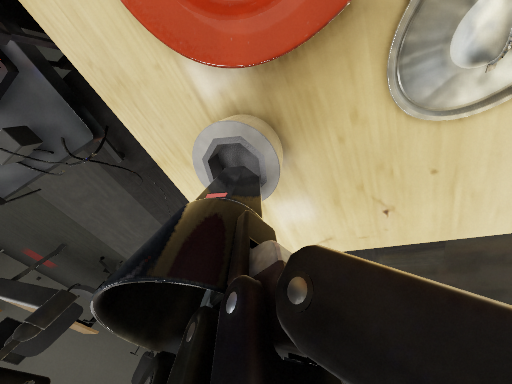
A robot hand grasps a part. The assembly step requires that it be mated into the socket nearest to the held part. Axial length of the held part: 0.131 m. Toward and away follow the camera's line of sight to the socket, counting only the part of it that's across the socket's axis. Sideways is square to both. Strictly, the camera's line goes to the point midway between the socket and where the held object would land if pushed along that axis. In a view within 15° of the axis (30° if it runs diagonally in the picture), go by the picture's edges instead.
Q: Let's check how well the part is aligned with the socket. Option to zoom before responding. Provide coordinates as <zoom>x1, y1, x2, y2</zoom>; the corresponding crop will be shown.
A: <zoom>140, 90, 360, 310</zoom>
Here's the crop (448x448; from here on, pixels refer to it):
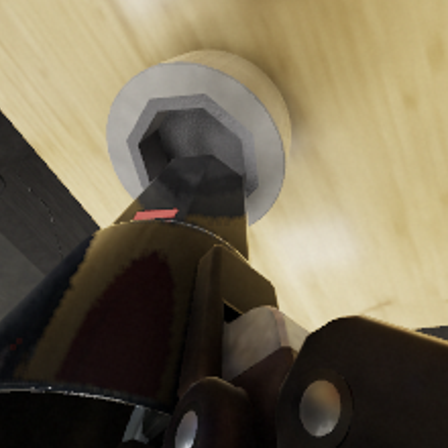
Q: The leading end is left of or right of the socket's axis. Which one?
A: Right
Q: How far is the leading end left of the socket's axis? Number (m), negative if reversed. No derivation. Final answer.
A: -0.015
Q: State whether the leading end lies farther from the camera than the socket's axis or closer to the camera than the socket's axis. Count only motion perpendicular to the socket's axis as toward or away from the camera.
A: Farther
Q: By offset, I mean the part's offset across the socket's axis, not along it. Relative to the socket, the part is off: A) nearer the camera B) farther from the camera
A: B
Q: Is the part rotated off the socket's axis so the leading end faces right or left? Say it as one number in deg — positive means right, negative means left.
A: -5
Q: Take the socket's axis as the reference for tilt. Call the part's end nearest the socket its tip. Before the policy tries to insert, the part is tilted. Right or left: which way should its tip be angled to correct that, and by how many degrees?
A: Right, 5 degrees
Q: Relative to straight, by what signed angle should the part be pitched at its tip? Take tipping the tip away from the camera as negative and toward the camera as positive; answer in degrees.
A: +8°
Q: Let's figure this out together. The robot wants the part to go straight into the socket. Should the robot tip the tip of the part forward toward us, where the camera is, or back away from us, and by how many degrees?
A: Forward toward us, 8 degrees.
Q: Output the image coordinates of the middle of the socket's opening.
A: (192, 163)
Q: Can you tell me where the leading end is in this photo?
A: (201, 197)
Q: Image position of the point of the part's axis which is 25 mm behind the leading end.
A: (194, 220)
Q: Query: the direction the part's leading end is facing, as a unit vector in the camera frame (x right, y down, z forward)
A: [0.06, -0.49, 0.87]
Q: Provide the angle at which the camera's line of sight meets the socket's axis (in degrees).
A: 33
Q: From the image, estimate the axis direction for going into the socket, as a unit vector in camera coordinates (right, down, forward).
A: [0.21, -0.55, 0.81]
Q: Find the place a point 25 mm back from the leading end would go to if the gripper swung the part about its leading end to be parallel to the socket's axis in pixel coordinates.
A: (186, 222)
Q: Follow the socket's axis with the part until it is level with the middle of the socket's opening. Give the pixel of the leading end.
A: (204, 192)
